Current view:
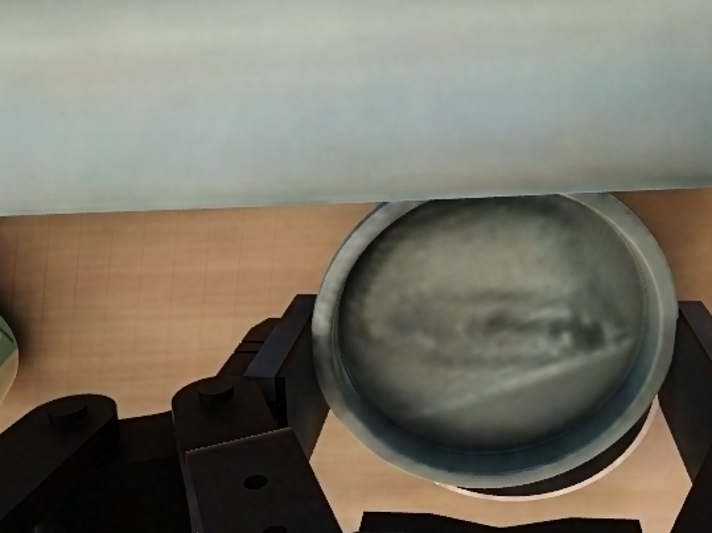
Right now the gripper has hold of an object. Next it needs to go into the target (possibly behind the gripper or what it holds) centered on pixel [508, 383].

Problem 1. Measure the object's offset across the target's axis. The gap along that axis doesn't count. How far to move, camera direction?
19.7 mm away from the camera.
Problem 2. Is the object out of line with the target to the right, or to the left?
left
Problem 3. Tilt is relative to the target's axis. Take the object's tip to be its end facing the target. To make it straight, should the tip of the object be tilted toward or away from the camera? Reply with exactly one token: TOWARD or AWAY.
TOWARD
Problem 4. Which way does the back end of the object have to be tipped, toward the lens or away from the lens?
Away from the lens
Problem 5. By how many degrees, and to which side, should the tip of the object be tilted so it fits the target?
7° to the right
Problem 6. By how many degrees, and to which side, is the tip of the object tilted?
7° to the left
